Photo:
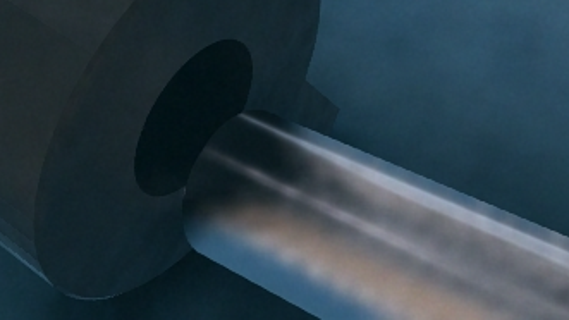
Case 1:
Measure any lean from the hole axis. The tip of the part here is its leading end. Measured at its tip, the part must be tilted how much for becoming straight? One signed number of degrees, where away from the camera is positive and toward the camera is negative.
-11°
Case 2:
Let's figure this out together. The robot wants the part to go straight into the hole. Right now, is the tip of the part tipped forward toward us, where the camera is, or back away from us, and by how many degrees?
Back away from us, 11 degrees.
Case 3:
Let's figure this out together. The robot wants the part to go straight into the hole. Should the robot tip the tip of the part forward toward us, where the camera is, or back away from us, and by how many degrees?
Forward toward us, 11 degrees.
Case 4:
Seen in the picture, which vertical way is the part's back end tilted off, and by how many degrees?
Up, 6°
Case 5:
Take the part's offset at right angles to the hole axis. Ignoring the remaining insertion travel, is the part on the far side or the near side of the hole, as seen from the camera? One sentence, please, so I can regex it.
It is on the far side.
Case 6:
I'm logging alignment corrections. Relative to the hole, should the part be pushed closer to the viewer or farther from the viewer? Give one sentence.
It should be pushed closer to the viewer.
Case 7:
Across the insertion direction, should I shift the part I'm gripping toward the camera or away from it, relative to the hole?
I should shift it toward the camera.
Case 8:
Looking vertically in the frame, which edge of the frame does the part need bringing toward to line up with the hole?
The top edge
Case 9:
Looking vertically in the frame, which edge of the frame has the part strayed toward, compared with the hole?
The bottom edge
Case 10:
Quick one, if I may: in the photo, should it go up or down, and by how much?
Up, 6 mm
